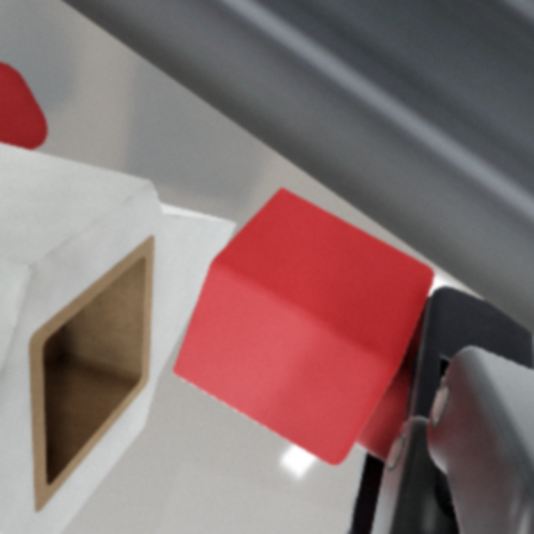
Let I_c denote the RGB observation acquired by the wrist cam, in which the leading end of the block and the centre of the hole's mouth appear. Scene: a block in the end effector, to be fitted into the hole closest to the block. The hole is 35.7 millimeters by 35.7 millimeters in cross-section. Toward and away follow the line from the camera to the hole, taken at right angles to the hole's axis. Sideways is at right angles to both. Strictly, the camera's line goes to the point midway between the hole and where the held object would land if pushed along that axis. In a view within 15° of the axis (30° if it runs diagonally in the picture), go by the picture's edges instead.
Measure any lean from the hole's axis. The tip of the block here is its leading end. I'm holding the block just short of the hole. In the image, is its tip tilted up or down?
Up
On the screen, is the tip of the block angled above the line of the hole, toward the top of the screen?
Yes
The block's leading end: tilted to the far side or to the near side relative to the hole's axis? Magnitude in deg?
Near side, 9°
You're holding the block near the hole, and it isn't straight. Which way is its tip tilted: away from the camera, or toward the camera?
toward
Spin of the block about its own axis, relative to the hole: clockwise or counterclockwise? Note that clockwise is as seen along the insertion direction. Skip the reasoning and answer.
Counterclockwise
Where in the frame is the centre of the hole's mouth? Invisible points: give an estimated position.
[99, 363]
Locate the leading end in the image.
[228, 276]
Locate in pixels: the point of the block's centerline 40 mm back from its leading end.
[399, 371]
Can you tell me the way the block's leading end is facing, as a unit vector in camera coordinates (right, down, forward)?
[-0.88, -0.46, 0.12]
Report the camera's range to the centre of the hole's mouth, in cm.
16.9 cm
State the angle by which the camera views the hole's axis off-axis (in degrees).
65°
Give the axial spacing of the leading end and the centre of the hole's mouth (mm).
23.9 mm
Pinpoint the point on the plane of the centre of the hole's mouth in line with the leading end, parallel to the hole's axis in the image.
[126, 248]
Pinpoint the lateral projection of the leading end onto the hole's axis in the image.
[201, 395]
